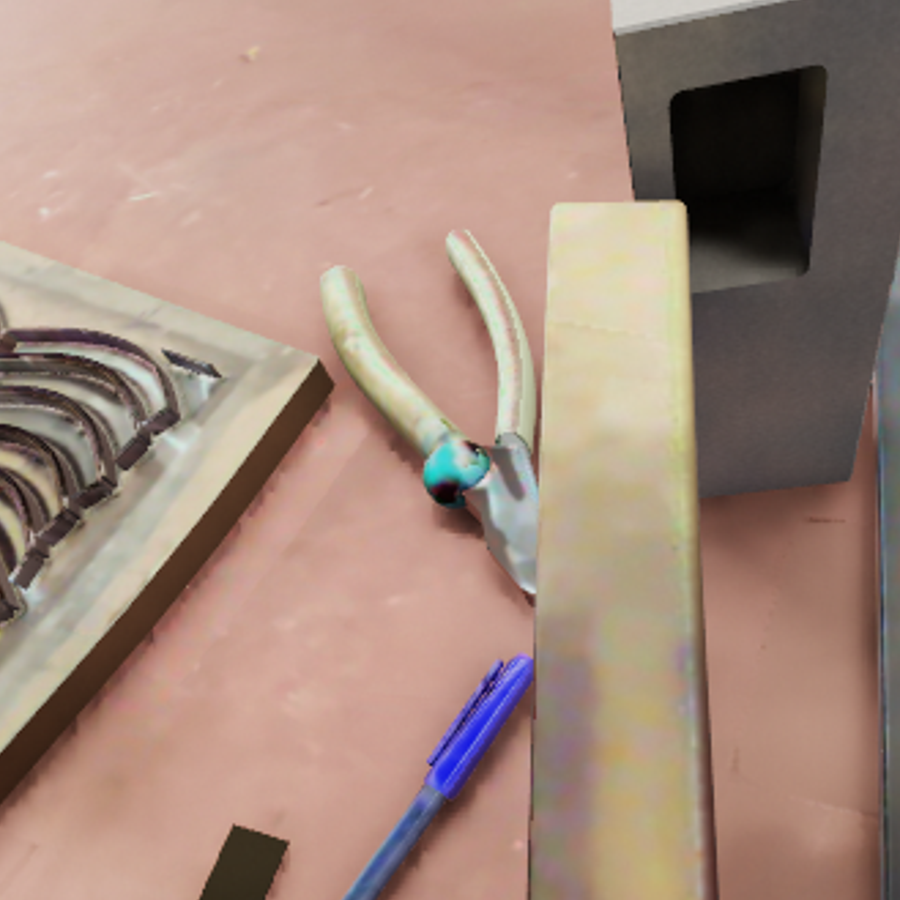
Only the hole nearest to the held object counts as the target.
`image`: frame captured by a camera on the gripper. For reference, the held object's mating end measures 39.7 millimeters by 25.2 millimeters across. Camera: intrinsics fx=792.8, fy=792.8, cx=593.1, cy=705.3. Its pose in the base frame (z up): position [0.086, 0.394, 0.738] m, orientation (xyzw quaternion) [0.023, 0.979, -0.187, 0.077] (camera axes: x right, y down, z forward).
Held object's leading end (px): (617, 288)
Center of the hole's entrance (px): (745, 194)
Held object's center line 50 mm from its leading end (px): (619, 496)
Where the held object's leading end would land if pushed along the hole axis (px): (616, 253)
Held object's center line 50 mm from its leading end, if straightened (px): (625, 492)
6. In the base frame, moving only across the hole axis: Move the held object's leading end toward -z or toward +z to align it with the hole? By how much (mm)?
+z, 8.3 mm
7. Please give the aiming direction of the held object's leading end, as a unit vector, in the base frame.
[-0.03, -1.00, 0.02]
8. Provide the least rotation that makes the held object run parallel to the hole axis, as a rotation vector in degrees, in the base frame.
[1, 0, 1]
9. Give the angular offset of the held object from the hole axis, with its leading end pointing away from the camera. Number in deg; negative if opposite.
-1
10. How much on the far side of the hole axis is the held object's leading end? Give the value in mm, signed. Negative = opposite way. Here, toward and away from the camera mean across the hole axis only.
7.9
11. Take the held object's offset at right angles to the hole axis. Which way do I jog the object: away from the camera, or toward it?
toward
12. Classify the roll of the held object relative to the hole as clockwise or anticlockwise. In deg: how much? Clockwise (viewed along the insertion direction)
Clockwise, 8 degrees
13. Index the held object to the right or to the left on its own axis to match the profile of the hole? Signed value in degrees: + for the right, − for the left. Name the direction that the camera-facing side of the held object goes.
-8
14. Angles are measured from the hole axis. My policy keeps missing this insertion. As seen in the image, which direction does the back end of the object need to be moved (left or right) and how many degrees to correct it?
Right, 2 degrees
